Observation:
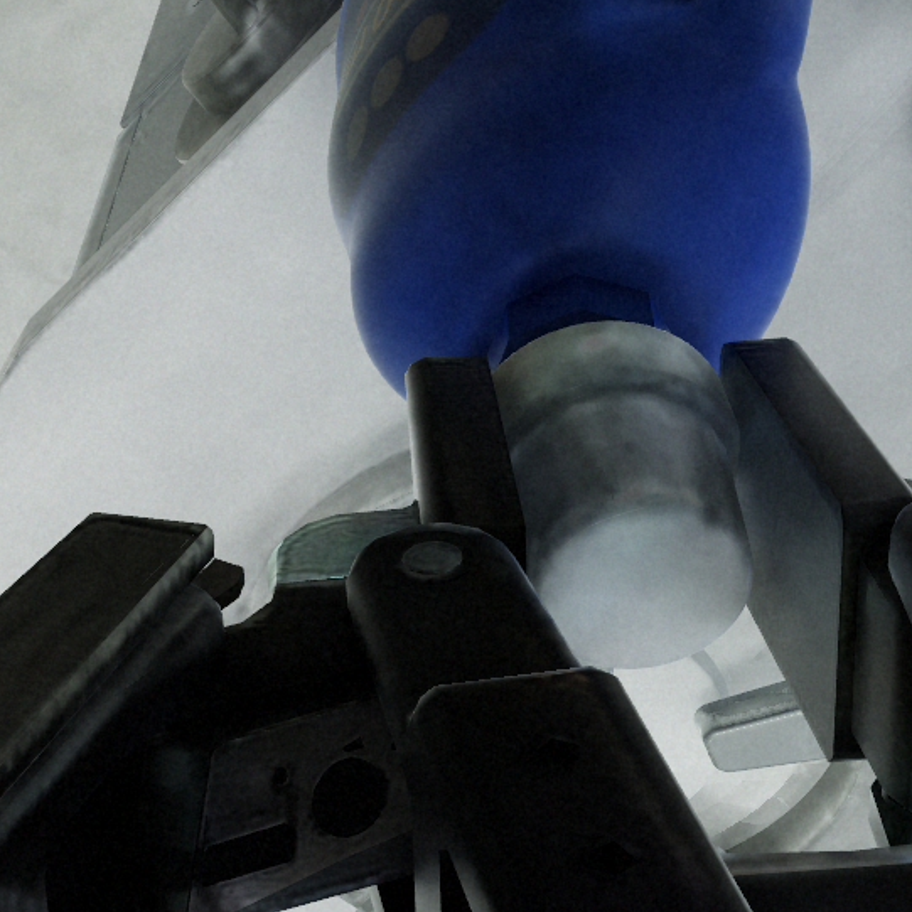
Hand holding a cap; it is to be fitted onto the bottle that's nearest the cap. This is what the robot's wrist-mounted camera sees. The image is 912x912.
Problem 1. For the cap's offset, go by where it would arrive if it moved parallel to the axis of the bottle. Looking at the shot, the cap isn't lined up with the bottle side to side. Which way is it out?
Right

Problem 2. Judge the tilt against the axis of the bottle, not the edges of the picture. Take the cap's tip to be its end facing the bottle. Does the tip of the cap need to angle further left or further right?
Further right

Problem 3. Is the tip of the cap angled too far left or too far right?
Too far left

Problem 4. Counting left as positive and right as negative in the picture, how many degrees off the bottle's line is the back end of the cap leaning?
-6°

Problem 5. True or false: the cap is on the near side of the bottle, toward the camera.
True

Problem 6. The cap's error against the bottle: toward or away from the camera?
Toward

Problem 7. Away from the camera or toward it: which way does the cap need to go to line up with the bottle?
away
